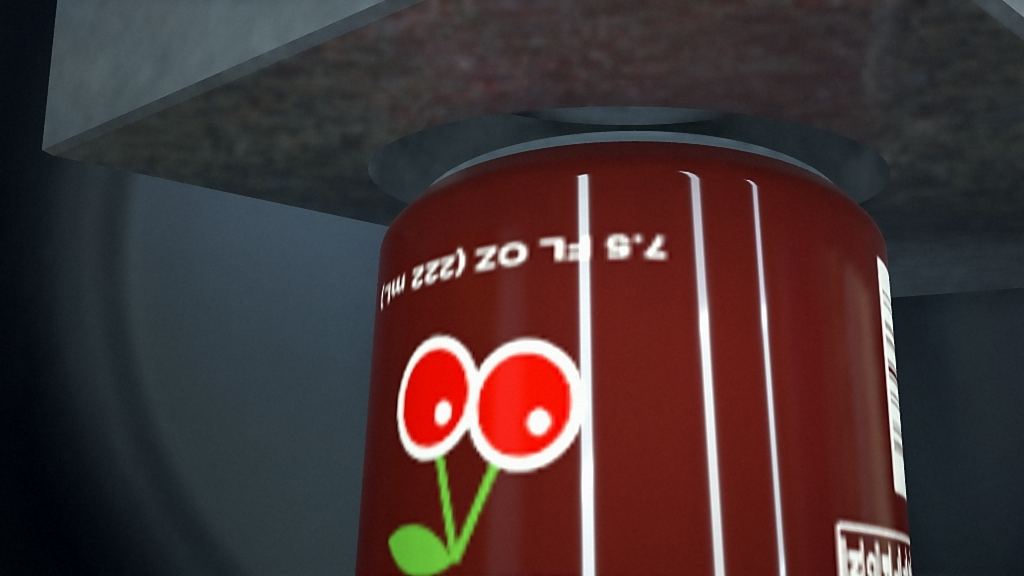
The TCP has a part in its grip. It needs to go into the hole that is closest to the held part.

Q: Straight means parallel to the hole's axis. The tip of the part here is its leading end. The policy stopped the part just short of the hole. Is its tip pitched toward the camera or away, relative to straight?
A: Its tip is pitched away from the camera.
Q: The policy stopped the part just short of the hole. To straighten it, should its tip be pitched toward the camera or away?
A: Its tip should be pitched toward the camera.
